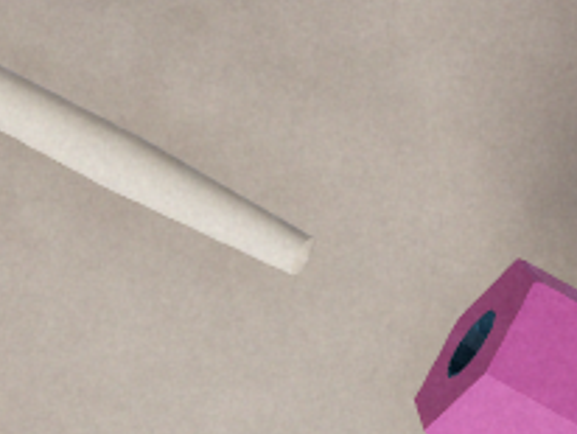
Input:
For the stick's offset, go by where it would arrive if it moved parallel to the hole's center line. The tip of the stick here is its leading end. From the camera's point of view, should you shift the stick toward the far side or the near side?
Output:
The far side
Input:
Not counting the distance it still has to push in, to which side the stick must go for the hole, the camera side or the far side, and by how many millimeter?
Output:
To the far side, 1.6 mm.
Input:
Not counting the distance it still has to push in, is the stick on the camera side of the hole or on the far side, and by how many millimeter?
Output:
On the camera side, 1.6 mm.
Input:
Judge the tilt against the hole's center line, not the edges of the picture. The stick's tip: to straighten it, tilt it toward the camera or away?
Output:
Away, by 26°.
